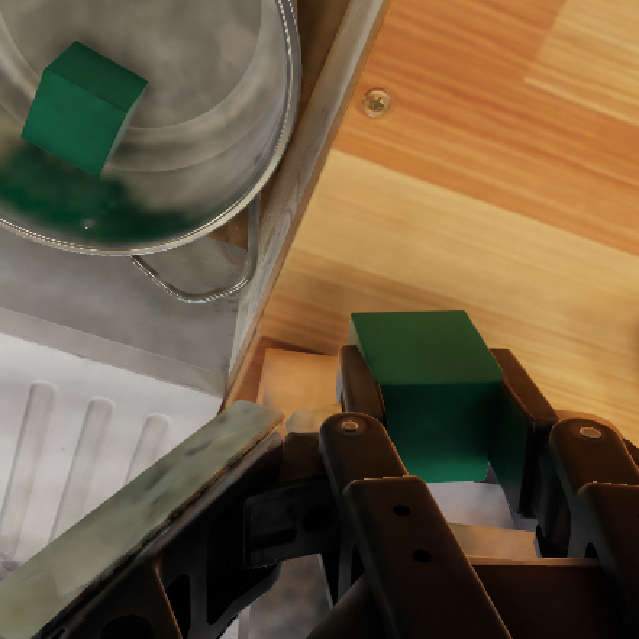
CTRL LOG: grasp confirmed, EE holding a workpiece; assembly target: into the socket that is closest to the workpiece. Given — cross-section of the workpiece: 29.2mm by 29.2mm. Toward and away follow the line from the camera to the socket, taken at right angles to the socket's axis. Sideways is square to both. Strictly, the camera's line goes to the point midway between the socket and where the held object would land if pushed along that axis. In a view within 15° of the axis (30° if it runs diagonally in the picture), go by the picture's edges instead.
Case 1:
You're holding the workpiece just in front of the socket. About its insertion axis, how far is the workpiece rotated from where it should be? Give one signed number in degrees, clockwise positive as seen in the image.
-7°
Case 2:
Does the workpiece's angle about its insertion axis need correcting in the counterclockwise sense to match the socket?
No.
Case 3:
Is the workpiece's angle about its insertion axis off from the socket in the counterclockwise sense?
Yes.
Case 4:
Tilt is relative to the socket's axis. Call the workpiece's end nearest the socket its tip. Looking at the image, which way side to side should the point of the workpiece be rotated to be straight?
Left
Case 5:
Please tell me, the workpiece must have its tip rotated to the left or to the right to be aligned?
To the left.
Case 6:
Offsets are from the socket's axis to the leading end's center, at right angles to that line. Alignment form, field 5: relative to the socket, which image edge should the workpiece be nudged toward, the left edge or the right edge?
Right edge
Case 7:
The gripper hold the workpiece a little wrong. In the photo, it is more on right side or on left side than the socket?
Left side
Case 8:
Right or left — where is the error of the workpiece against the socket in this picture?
Left
